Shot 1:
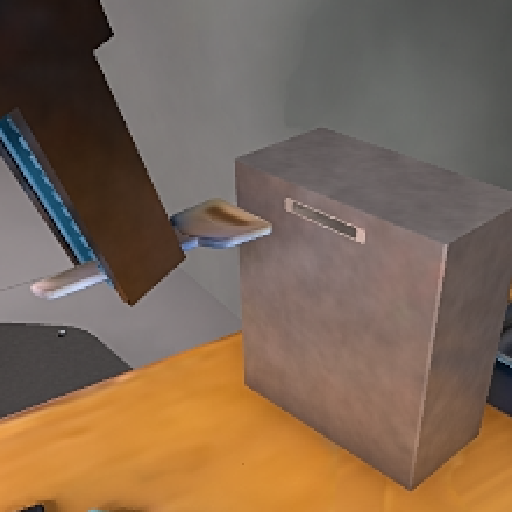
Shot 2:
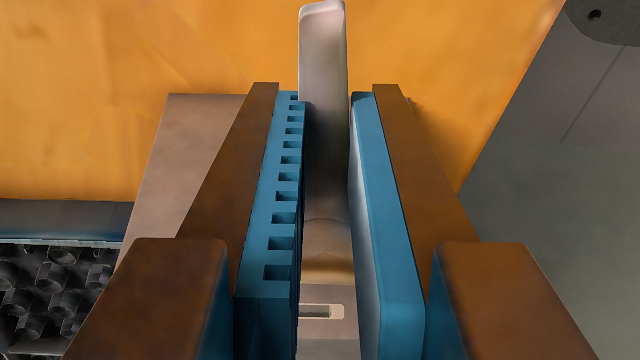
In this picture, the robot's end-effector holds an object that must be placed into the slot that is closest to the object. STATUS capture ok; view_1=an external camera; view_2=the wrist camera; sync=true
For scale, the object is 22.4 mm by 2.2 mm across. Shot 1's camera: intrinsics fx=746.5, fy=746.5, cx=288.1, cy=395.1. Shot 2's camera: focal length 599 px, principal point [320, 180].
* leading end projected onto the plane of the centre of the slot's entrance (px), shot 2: [323, 331]
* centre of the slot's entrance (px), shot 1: [323, 219]
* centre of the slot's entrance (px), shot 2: [277, 310]
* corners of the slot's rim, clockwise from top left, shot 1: [292, 201], [357, 228], [356, 239], [292, 211]
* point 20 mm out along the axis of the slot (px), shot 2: [274, 255]
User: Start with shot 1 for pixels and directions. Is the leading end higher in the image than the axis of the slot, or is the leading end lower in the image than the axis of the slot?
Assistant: higher
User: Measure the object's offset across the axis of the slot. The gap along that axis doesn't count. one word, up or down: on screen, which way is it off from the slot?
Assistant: up
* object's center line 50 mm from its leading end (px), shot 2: [327, 71]
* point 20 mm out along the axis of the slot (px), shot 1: [269, 245]
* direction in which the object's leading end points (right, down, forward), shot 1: [0.69, -0.42, 0.59]
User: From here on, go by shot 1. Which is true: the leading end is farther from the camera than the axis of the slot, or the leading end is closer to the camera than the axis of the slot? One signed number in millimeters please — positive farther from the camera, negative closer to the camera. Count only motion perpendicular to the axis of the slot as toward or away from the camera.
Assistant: 5.6
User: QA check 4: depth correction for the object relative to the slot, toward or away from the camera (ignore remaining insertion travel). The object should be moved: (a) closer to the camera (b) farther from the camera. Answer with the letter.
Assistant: a
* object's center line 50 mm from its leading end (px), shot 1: [76, 276]
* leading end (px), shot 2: [325, 281]
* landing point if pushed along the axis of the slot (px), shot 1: [296, 191]
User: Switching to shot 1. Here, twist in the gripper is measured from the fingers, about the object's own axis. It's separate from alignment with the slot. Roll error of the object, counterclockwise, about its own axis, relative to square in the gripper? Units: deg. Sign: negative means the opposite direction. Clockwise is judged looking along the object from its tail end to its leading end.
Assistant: 0
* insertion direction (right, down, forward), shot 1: [0.70, -0.45, 0.55]
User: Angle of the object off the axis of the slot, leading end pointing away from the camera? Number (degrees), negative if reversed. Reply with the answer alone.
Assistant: 2
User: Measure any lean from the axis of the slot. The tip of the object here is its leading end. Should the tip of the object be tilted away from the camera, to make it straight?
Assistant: No
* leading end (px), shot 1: [245, 212]
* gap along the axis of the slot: 18.6 mm
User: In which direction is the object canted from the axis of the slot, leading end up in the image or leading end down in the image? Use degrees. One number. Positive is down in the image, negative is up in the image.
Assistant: 1
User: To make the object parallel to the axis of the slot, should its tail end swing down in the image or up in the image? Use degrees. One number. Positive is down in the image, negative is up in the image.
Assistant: 1
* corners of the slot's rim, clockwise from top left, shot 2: [225, 303], [331, 305], [331, 317], [223, 315]
